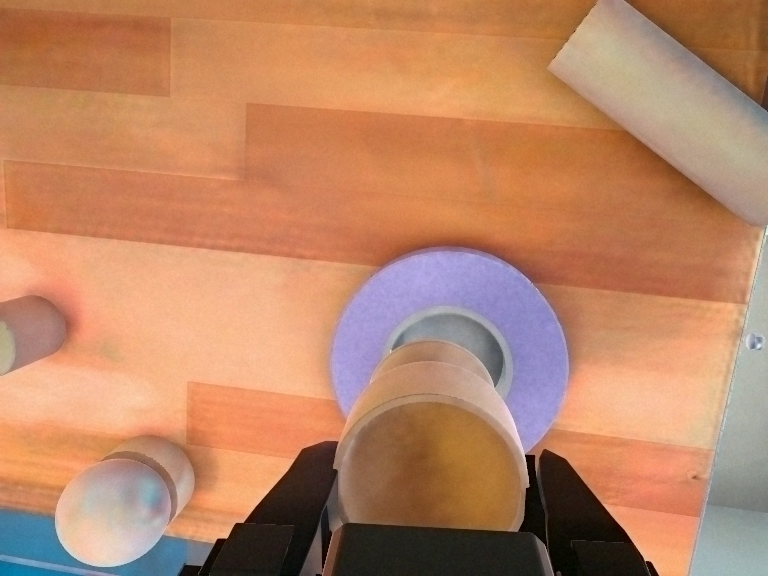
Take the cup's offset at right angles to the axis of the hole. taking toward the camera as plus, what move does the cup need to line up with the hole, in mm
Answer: +2.2 mm
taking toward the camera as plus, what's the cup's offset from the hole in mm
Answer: -2.2 mm
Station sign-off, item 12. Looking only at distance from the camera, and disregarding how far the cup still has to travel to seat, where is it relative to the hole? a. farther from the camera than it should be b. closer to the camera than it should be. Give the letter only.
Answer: a
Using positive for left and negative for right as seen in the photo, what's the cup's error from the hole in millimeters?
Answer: +4.6 mm
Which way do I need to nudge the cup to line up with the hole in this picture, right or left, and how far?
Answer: Right, 4.6 mm
